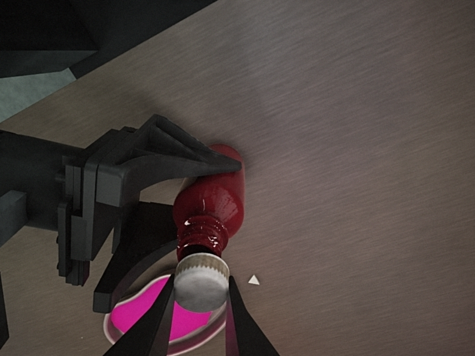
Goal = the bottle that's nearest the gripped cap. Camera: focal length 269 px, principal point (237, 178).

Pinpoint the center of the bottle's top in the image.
(197, 258)

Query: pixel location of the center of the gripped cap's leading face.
(202, 273)

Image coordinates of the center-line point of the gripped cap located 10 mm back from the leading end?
(201, 287)

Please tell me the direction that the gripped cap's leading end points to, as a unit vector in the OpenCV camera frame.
[-0.03, -0.42, 0.91]

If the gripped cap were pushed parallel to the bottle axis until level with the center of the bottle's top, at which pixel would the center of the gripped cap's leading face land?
(204, 265)

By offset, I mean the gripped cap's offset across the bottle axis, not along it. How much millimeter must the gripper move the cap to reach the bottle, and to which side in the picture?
5 mm to the left

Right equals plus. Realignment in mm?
-5 mm

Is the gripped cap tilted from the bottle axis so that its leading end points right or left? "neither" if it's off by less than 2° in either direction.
Left

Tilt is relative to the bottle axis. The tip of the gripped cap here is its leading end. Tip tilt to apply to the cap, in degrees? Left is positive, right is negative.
-3°

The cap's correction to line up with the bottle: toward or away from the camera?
Toward

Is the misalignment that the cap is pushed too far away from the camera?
Yes
